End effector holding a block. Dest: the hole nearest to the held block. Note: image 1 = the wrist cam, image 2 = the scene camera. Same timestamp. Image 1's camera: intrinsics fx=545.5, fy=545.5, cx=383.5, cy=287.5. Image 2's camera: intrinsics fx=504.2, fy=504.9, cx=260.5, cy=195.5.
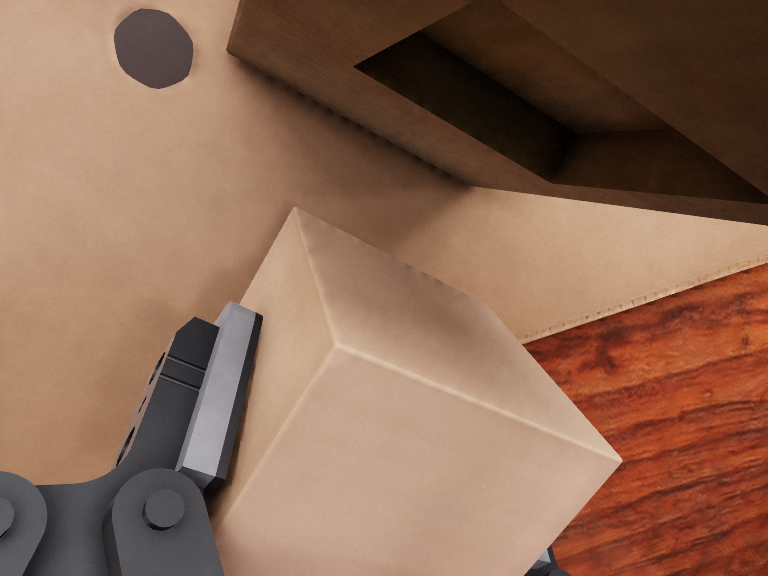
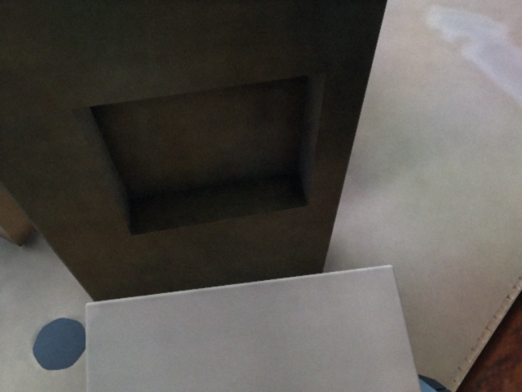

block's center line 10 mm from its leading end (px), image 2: (246, 348)
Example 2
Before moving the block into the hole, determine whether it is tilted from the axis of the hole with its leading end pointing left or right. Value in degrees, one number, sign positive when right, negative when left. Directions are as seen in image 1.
9
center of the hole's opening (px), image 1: (531, 124)
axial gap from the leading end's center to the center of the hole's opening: 41 mm
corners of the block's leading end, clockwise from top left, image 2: (84, 302), (394, 263), (334, 307), (140, 333)
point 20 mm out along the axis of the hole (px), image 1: (485, 221)
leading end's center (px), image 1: (438, 316)
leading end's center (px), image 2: (241, 305)
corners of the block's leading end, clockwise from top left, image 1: (293, 205), (487, 304), (625, 461), (336, 342)
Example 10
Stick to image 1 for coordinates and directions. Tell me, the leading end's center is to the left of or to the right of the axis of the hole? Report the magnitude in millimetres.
0 mm
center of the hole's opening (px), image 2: (213, 167)
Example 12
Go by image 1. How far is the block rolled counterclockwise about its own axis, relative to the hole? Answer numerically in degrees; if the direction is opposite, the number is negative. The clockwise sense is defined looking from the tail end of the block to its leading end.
-2
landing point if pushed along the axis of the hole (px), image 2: (217, 171)
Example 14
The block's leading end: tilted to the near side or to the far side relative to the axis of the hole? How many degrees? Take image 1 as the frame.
9° to the near side
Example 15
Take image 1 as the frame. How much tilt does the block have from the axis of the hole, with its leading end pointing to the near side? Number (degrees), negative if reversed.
9
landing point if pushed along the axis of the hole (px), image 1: (528, 127)
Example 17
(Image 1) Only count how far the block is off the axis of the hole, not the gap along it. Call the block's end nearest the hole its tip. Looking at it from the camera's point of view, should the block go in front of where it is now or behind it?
front
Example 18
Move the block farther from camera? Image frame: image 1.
No
